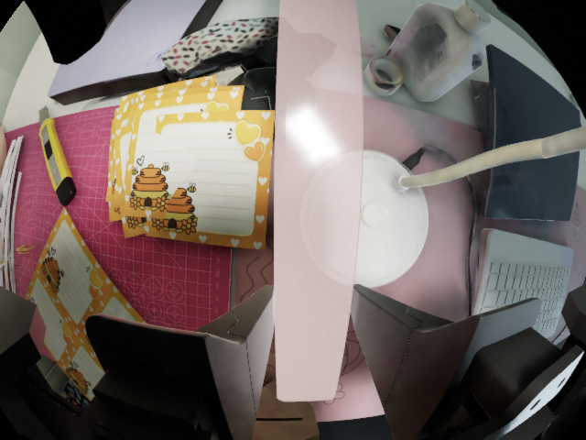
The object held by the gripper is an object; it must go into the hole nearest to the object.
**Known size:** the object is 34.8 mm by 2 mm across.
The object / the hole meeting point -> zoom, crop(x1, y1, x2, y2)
crop(140, 130, 450, 440)
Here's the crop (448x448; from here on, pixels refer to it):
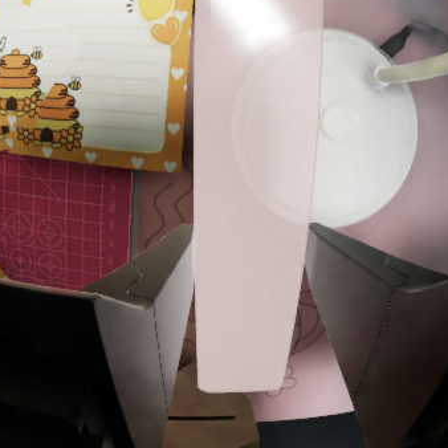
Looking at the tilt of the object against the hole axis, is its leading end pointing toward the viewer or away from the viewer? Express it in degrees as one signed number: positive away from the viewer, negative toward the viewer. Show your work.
Leading end at [240, 390]
50 mm back along its center line: [247, 305]
If it were straight, that would be at [244, 290]
The difference has a component of 13.0 px toward the viewer
At about 1.27 px/mm, that's 13.0 / 1.27 = 10.2 mm
Its rear end leans asin(10.2 / 50) = 12° that way, so its leading end points away from the viewer
Final answer: 12
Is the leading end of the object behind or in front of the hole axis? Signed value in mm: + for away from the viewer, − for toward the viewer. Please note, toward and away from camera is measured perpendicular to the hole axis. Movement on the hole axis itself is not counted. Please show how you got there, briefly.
Leading end at [240, 390], hole at [197, 418]
Gap along the axis ≈ 26.4 mm
Pushed straight in, it lands at [238, 428]
Its miss has a component of 9.8 px toward the viewer
Scale that way ≈ 1.43 px/mm
Offset = 9.8 / 1.43 = 6.9 mm
Final answer: -6.9
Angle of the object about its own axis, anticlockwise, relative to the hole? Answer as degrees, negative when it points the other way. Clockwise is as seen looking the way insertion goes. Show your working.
Across its leading end, its midline runs from [199, 390] to [280, 387]
Matched to the hole, that would run from [199, 391] to [279, 386]
So it's rolled about 2° clockwise
Final answer: -2
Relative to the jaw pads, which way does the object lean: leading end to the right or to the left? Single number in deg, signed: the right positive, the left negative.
0
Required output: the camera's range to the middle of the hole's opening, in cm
18.2 cm
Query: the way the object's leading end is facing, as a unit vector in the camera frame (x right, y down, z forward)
[-0.02, 0.98, 0.19]
